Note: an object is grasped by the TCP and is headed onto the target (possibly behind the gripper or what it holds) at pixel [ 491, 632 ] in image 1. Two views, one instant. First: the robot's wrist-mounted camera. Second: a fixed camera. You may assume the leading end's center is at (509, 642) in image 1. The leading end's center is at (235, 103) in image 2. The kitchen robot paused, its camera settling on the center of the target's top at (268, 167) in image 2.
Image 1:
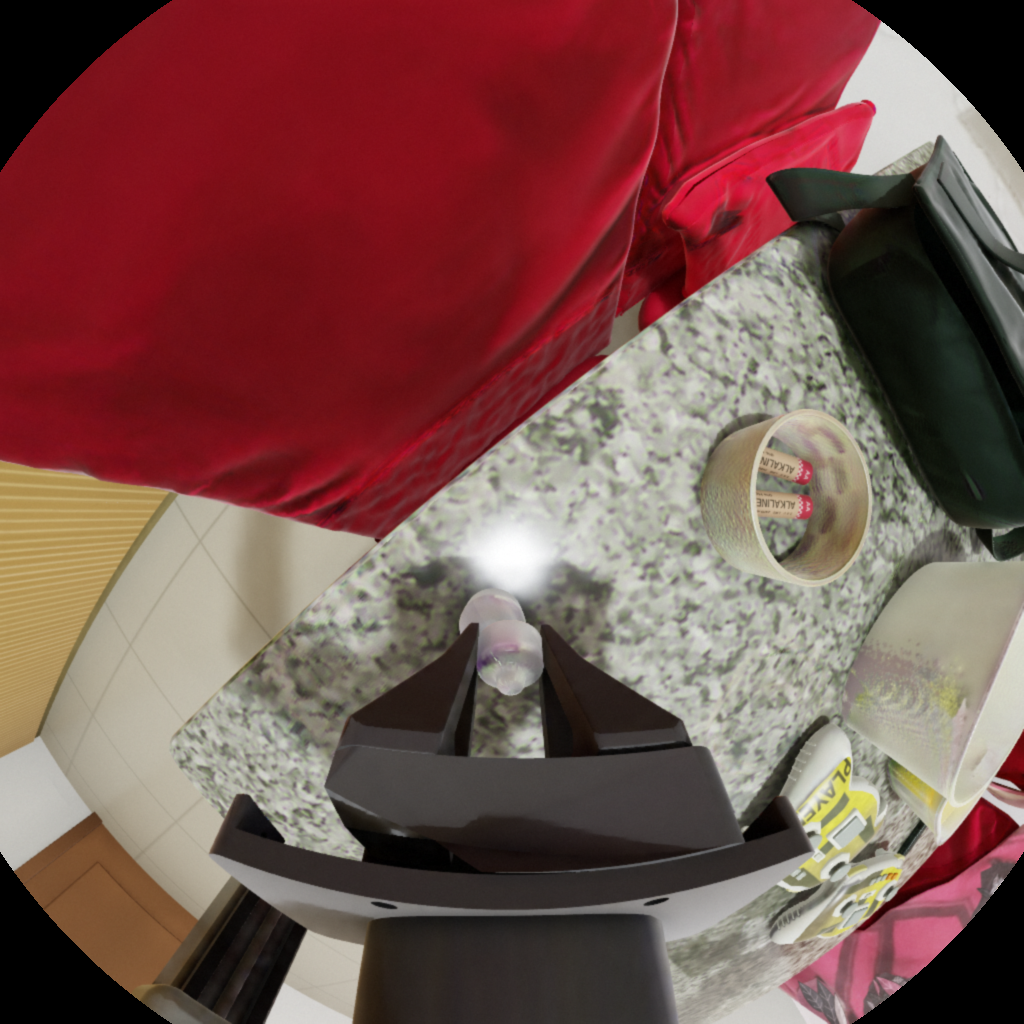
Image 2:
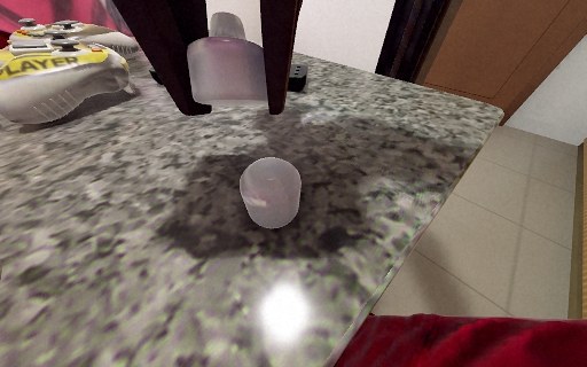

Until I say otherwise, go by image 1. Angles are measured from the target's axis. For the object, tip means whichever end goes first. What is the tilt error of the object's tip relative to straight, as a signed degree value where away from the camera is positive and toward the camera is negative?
-28°

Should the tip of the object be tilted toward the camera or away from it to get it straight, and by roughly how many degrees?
Away from the camera, 28°

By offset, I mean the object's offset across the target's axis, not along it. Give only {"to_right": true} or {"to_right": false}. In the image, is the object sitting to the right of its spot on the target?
{"to_right": true}

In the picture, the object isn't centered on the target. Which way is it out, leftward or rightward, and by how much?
Rightward, 6.8 mm

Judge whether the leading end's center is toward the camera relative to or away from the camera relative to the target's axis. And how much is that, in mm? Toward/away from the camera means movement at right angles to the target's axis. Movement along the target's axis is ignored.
toward, 5.3 mm

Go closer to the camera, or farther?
Farther.
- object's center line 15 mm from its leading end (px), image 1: (510, 674)
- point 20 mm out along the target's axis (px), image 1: (490, 646)
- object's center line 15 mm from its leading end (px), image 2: (229, 44)
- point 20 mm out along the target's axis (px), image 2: (263, 127)
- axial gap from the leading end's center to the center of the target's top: 31.1 mm
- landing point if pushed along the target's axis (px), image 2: (252, 176)
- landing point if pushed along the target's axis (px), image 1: (508, 620)

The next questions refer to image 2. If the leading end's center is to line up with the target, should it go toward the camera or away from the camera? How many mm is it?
away, 3.7 mm

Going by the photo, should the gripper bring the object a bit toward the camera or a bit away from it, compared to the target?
A bit away from the camera, 3.7 mm.
